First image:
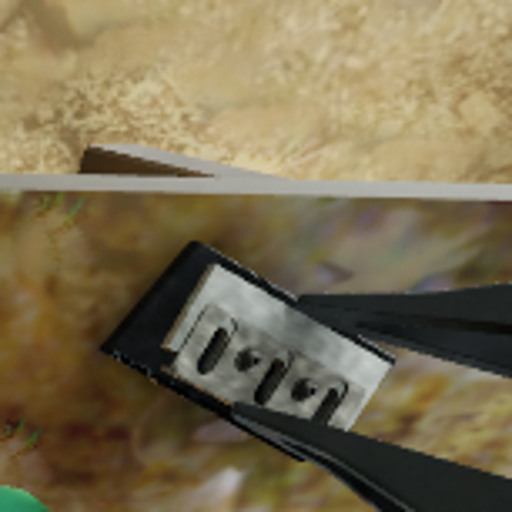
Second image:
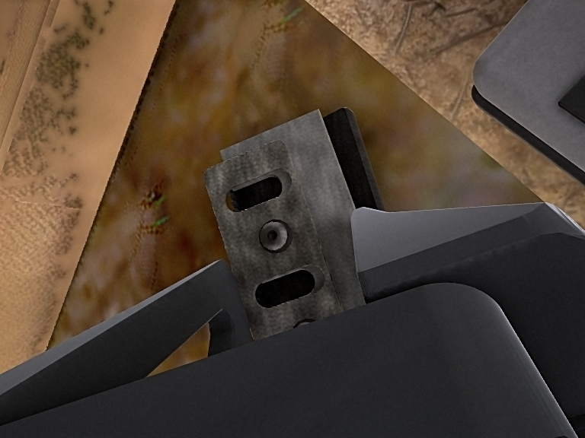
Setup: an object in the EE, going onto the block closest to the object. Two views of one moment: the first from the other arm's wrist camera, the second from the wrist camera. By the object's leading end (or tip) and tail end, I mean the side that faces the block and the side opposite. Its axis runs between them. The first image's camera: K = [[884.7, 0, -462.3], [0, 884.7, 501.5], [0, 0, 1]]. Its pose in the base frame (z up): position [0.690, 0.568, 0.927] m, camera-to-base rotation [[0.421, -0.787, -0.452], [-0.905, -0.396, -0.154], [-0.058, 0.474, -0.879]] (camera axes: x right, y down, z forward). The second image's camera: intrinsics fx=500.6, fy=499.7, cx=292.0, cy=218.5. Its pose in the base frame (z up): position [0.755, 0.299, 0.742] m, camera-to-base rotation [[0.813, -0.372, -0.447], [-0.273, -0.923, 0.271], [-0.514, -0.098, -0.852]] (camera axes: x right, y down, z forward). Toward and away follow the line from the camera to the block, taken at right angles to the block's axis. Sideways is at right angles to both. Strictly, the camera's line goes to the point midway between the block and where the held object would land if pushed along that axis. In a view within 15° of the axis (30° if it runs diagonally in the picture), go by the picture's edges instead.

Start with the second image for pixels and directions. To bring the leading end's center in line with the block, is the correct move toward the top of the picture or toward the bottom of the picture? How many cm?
down, 0.02 cm

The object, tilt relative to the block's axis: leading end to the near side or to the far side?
far side

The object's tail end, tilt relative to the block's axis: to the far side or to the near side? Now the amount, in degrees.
near side, 17°
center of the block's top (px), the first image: (251, 356)
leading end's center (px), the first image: (268, 363)
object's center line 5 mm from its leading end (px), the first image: (282, 365)
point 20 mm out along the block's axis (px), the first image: (291, 377)
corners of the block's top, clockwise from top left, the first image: (199, 242), (401, 355), (298, 458), (104, 357)
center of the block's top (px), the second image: (322, 281)
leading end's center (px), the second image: (309, 280)
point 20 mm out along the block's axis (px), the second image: (283, 281)
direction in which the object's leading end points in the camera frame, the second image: [0.25, 0.12, 0.96]
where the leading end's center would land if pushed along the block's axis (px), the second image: (324, 280)
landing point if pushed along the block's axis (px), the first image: (252, 355)
